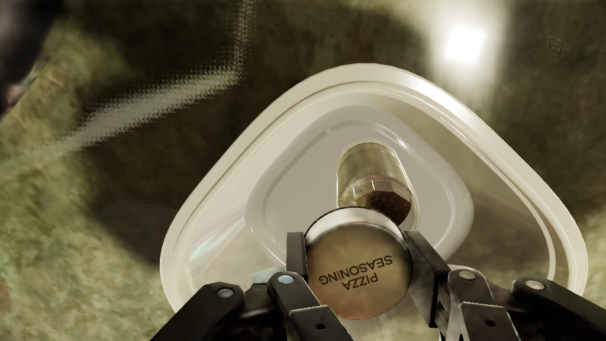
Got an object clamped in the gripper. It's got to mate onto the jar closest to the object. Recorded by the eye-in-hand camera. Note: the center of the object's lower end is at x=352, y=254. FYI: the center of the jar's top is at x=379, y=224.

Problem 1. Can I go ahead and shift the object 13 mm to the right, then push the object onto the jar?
No. Swing the object's rear end 5° to the left, pivoting on its leading end. Then make that move, and push it straight on.
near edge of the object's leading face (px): x=345, y=205
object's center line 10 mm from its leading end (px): x=355, y=267
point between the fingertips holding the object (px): x=349, y=251
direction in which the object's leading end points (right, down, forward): [0.01, -0.31, 0.95]
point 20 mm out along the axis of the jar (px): x=384, y=246
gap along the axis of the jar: 22 mm
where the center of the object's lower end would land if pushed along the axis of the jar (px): x=351, y=229
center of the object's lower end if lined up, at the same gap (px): x=385, y=249
